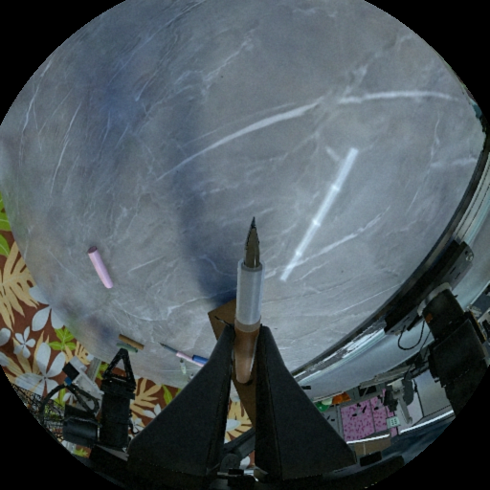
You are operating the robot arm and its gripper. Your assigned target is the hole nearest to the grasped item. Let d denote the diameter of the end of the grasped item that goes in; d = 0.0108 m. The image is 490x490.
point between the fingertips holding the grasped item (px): (246, 335)
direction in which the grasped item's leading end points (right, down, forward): [-0.04, 0.87, 0.48]
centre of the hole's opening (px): (246, 379)
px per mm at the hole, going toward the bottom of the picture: 1.1
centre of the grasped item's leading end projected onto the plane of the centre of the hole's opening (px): (246, 380)
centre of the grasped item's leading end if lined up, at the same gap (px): (243, 377)
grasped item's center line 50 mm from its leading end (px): (245, 349)
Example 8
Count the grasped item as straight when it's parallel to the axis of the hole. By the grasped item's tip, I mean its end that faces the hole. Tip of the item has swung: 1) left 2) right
1
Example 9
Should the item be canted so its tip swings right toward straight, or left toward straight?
Right
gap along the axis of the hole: 0.0087 m
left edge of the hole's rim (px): (239, 380)
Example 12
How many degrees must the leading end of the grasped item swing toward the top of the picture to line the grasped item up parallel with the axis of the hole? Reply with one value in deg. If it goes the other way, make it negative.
5.9
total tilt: 20.6°
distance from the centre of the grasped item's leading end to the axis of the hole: 0.0008 m
